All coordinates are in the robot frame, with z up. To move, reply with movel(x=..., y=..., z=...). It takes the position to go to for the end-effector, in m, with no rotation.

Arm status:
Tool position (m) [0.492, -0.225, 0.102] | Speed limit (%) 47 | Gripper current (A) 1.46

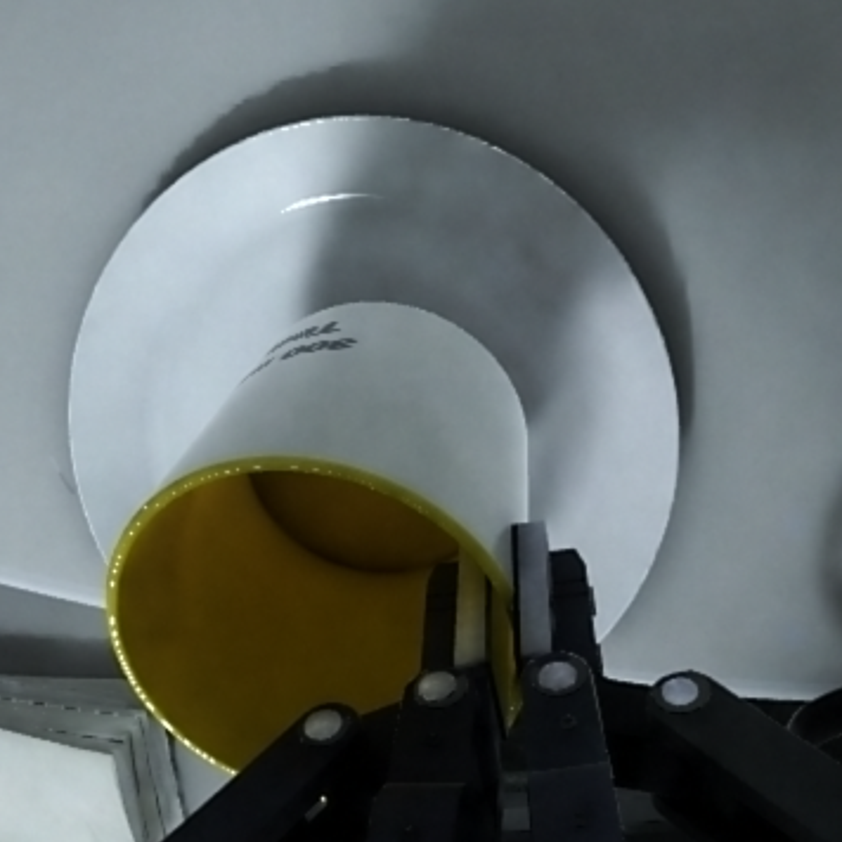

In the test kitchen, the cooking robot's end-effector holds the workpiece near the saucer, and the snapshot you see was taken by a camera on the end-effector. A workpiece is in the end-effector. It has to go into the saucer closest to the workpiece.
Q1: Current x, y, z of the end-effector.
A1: [0.492, -0.225, 0.102]
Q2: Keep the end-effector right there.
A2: movel(x=0.492, y=-0.225, z=0.102)
